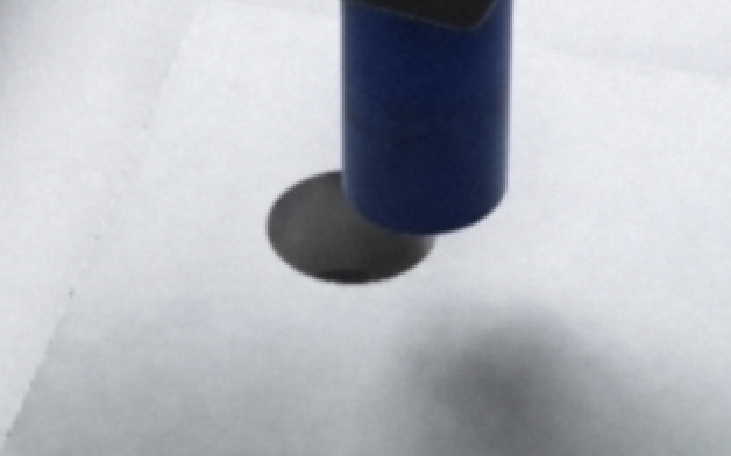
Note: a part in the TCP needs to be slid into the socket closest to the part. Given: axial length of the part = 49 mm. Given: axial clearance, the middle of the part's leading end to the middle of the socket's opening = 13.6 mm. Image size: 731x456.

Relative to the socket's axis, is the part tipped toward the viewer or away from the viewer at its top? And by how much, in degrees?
Away, 1°

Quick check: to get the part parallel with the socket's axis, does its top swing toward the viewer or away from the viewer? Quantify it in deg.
Toward, 1°

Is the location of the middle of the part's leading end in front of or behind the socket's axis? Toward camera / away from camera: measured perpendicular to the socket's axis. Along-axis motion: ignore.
In front

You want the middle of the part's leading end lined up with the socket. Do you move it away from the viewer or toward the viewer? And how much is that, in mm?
Away, 9 mm
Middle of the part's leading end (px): [424, 183]
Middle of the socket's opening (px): [352, 225]
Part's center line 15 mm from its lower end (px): [426, 59]
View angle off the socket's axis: 48°
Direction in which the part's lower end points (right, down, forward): [-0.02, 0.77, 0.64]
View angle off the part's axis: 49°
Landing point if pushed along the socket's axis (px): [423, 288]
